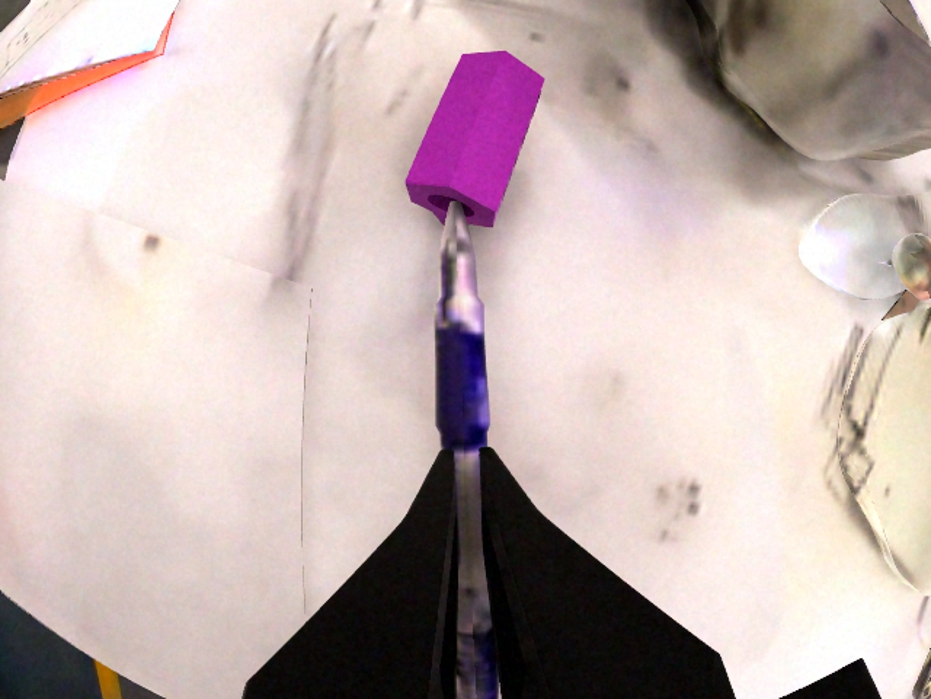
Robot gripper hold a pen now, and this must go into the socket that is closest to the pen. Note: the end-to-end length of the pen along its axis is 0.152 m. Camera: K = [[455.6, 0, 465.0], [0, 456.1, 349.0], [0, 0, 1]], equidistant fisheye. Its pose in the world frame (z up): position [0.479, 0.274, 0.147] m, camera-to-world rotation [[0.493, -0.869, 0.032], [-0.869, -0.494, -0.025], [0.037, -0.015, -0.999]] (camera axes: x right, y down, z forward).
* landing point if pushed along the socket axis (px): (456, 199)
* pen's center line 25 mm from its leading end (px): (459, 300)

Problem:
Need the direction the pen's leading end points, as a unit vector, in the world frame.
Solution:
[0.85, 0.53, -0.02]

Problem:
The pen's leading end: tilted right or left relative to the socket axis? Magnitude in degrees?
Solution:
21° left

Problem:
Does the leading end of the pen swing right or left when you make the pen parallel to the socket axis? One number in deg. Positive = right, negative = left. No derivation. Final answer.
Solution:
21

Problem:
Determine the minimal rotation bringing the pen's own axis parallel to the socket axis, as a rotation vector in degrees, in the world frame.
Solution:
[0, -1, -22]

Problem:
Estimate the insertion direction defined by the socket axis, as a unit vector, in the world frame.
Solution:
[0.98, 0.18, 0.00]
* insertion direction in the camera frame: [0.33, -0.94, 0.03]

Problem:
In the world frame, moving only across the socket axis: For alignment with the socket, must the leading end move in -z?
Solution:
yes
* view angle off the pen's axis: 70°

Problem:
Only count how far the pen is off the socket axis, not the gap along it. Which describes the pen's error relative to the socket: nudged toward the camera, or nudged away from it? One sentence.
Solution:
It's nudged toward the camera.

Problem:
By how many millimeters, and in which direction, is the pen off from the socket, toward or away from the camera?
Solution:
6.6 mm toward the camera
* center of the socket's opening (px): (450, 206)

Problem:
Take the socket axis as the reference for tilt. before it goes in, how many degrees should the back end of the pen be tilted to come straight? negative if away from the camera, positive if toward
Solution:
-4°

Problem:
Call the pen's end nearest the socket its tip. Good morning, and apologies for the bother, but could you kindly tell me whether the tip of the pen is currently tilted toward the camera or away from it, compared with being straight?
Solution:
Away
